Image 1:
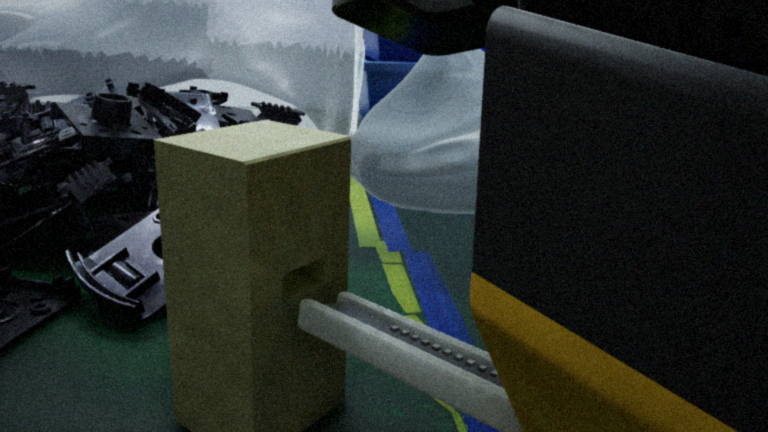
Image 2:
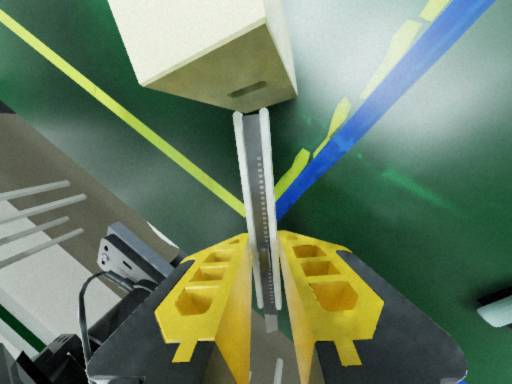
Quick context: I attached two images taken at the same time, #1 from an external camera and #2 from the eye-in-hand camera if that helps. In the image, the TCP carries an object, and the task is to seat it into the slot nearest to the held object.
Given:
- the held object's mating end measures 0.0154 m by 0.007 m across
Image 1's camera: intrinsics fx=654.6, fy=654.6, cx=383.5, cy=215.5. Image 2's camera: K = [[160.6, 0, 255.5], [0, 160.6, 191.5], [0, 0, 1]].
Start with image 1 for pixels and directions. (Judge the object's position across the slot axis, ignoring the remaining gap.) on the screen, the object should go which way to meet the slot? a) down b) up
b
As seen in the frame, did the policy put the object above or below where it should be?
Below
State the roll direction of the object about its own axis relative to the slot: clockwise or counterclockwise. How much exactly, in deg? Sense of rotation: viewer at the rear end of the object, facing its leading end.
10 deg clockwise
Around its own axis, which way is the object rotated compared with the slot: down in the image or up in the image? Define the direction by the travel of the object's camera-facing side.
Up
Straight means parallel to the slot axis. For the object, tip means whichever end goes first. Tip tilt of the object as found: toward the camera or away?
As found, the tip is tilted 7° away from the camera.
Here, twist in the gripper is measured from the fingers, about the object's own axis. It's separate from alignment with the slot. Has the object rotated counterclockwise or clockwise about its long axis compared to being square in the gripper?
Counterclockwise
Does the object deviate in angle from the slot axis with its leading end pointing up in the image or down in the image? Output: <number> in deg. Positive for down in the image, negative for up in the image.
-3
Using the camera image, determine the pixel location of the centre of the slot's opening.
(306, 279)
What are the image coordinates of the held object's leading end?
(321, 307)
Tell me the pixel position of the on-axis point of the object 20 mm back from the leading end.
(385, 337)
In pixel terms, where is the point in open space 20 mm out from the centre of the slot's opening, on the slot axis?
(374, 304)
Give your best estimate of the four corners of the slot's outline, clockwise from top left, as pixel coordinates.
(282, 275), (328, 254), (327, 283), (282, 306)
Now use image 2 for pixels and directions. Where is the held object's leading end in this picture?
(250, 110)
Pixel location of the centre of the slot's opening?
(247, 90)
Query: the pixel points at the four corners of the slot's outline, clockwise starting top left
(225, 94), (263, 80), (269, 85), (233, 98)
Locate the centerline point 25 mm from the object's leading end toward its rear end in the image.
(256, 167)
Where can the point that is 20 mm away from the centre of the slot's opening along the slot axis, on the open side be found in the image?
(258, 141)
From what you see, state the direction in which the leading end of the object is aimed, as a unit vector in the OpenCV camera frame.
[-0.10, -0.95, -0.31]
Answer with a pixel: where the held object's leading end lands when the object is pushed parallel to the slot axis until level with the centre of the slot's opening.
(247, 94)
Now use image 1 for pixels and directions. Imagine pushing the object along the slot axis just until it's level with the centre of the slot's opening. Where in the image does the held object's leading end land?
(300, 299)
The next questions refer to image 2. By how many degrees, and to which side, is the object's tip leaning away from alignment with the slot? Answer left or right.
7 degrees, right
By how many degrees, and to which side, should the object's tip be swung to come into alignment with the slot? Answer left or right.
7 degrees, left
